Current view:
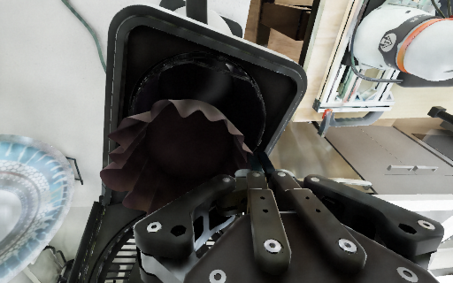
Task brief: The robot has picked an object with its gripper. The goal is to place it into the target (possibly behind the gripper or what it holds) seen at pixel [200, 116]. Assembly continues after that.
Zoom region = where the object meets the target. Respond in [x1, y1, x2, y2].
[50, 20, 290, 260]
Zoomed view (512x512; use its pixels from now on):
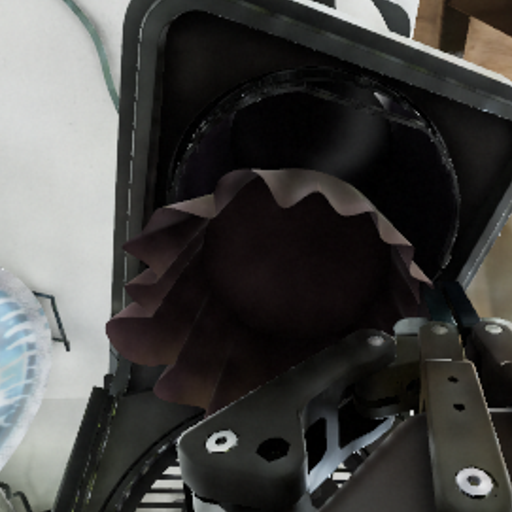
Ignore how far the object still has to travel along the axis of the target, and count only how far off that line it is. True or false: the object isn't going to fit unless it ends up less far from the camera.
True
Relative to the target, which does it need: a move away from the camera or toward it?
toward
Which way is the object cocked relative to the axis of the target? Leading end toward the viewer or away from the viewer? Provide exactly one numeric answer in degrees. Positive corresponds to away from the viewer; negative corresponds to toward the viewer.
13
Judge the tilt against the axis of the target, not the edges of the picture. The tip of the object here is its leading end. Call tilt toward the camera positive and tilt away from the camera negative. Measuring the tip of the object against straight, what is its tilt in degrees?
-13°
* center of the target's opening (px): [321, 206]
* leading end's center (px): [299, 260]
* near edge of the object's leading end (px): [294, 168]
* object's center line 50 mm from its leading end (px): [292, 314]
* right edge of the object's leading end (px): [391, 258]
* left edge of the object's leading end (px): [202, 263]
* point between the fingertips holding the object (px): [436, 305]
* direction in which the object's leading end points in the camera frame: [-0.11, -0.41, 0.91]
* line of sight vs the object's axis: 24 degrees
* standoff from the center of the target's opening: 23.2 mm
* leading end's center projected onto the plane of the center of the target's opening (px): [299, 234]
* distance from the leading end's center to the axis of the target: 20.8 mm
